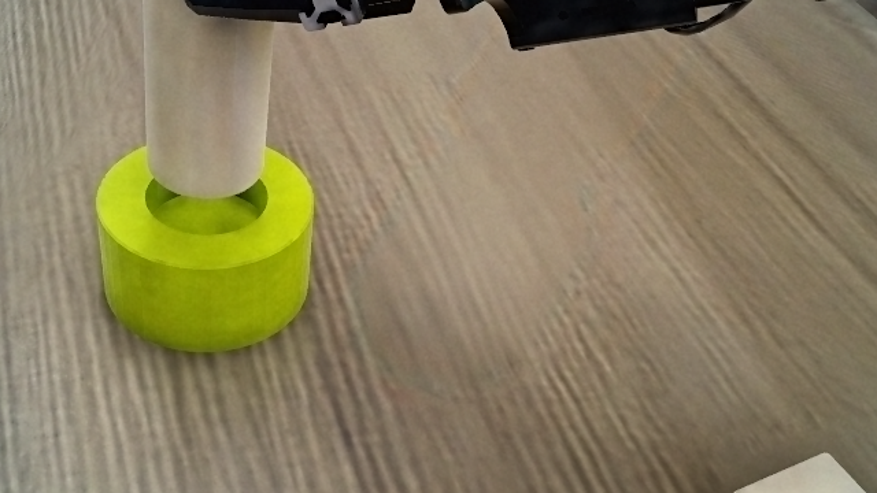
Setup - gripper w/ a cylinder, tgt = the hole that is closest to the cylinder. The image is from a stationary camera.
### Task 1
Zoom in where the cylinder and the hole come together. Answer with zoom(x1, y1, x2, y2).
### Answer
zoom(0, 0, 370, 370)
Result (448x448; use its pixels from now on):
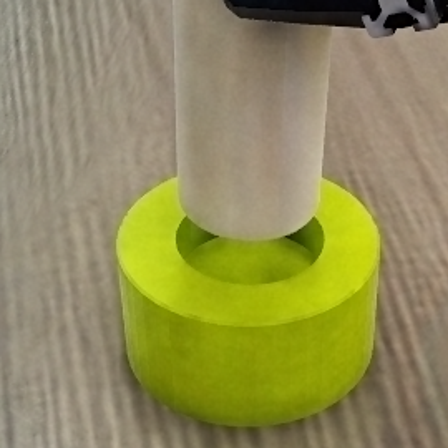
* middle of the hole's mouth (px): (250, 237)
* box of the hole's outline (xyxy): [175, 193, 324, 284]
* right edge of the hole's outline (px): (324, 236)
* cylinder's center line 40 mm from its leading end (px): (253, 35)
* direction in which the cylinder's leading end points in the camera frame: [-0.17, 0.71, 0.68]
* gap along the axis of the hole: 11.2 mm
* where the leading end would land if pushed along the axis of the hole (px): (250, 238)
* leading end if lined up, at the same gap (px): (250, 196)

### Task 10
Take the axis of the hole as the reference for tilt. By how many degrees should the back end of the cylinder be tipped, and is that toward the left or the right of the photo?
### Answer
2°, toward the left.

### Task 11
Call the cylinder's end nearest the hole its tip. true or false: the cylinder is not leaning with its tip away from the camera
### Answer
false

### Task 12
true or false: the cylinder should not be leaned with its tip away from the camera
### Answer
true
